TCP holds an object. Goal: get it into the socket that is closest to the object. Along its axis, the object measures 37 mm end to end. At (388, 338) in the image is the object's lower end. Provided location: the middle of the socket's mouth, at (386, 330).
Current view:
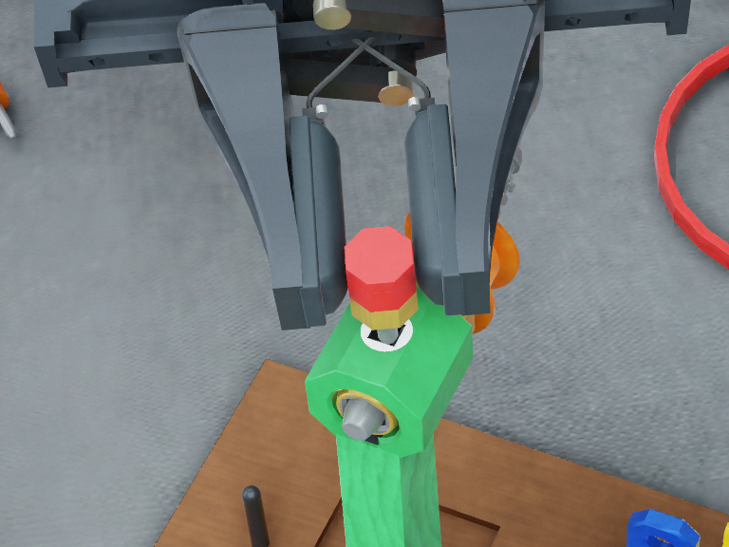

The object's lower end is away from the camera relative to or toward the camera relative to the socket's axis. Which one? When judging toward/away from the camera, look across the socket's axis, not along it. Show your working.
Leading end at (388, 338), socket at (386, 330)
Gap along the axis ≈ 0.6 mm
Pushed straight in, it lands at (388, 340)
Its miss has a component of 9.6 px toward the camera
Scale that way ≈ 3.21 px/mm
Offset = 9.6 / 3.21 = 3.0 mm
Final answer: Toward

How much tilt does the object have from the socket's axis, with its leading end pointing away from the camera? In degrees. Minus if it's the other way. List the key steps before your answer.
Leading end at (388, 338)
30 mm back along its center line: (380, 271)
If it were straight, that would be at (381, 262)
The difference has a component of 8.5 px toward the camera
At about 3.28 px/mm, that's 8.5 / 3.28 = 2.6 mm
Its back end leans asin(2.6 / 30) = 5° that way, so its leading end points away from the camera
Final answer: 5

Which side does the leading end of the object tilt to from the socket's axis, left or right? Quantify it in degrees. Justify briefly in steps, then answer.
Leading end at (388, 338)
30 mm back along its center line: (380, 271)
If it were straight, that would be at (381, 262)
The difference has a component of 1.6 px left
At about 4.22 px/mm, that's 1.6 / 4.22 = 0.4 mm
Its back end leans asin(0.4 / 30) = 1° that way, so its leading end points right
Final answer: Right, 1 deg

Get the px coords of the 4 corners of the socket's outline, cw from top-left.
(380, 316), (404, 324), (392, 344), (368, 336)

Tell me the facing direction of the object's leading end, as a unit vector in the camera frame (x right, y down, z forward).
[0.07, 0.55, 0.83]

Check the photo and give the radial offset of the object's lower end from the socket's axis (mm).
3.0 mm
